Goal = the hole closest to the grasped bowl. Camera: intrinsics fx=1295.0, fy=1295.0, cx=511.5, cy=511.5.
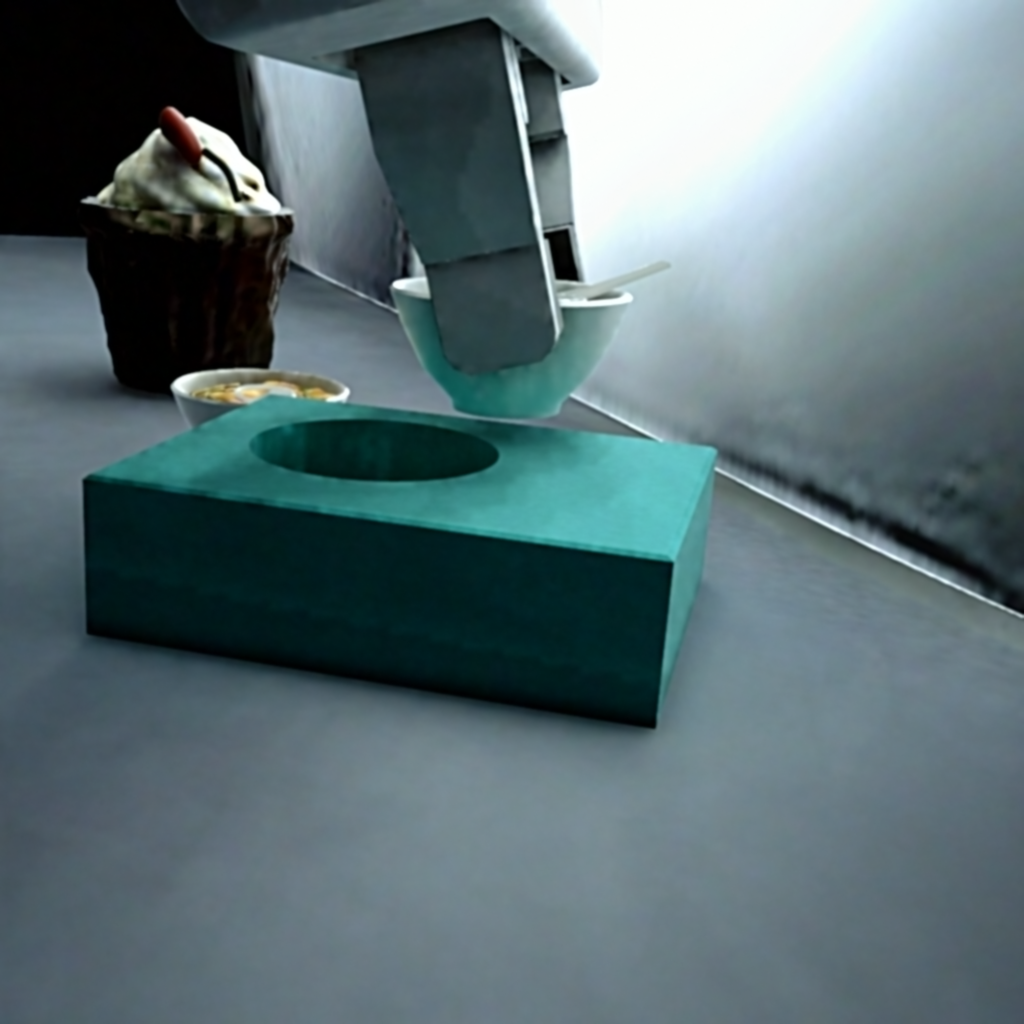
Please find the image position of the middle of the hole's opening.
x=375, y=447

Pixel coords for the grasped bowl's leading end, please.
x=506, y=408

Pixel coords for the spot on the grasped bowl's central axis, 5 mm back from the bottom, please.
x=507, y=381

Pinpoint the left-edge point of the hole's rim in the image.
x=250, y=440

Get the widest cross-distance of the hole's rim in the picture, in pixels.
251 px

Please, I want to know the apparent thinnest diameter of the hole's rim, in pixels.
62 px

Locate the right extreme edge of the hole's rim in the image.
x=499, y=454

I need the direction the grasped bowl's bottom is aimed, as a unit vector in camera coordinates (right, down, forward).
[-0.04, 0.96, 0.27]

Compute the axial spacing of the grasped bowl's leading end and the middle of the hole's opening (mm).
4.5 mm

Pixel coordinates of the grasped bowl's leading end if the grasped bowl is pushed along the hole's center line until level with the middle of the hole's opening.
x=504, y=432

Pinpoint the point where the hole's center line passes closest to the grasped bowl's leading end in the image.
x=376, y=422

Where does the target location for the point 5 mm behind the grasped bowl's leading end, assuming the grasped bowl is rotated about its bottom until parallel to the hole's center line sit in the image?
x=507, y=381

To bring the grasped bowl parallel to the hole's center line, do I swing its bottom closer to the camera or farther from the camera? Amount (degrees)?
Farther, 1°

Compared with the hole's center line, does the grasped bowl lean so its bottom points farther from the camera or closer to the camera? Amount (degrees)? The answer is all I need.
Closer, 1°

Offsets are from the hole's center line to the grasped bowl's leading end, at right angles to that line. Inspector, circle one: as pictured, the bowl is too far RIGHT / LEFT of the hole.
Right

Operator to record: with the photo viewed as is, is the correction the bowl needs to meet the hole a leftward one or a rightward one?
Leftward

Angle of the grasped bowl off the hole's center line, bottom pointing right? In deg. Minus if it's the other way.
1

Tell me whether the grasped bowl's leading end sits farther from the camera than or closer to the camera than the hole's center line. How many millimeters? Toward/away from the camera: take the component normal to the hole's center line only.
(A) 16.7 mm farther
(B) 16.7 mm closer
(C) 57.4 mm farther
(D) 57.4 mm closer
A

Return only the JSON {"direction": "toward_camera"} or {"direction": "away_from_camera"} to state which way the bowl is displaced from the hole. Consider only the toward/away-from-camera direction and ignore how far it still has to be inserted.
{"direction": "away_from_camera"}
